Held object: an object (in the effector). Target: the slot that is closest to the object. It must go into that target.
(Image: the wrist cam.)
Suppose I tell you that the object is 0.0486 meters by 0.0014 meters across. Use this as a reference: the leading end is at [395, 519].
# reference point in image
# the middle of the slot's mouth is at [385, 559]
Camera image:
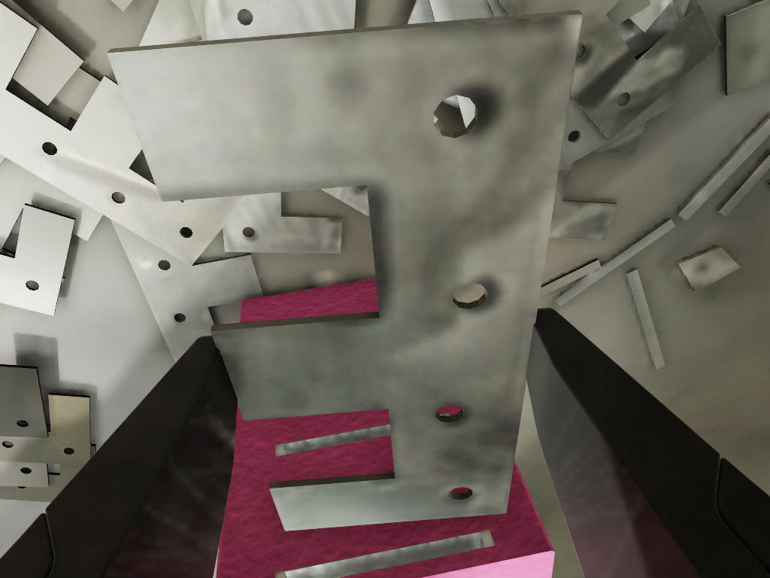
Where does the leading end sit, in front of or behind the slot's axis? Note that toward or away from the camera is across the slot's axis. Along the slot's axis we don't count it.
In front
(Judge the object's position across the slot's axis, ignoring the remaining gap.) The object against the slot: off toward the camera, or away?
toward the camera
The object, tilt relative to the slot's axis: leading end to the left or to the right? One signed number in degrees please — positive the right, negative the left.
-1
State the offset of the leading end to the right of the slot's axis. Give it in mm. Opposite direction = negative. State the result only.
3.7
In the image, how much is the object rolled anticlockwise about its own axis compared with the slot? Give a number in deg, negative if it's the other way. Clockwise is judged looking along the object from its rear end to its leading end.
-7
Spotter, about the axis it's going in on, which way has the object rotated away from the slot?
Clockwise
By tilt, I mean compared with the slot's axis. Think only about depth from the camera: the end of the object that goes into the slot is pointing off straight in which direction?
Away from the camera
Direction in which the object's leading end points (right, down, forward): [0.06, 0.75, 0.65]
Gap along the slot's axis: 26.7 mm
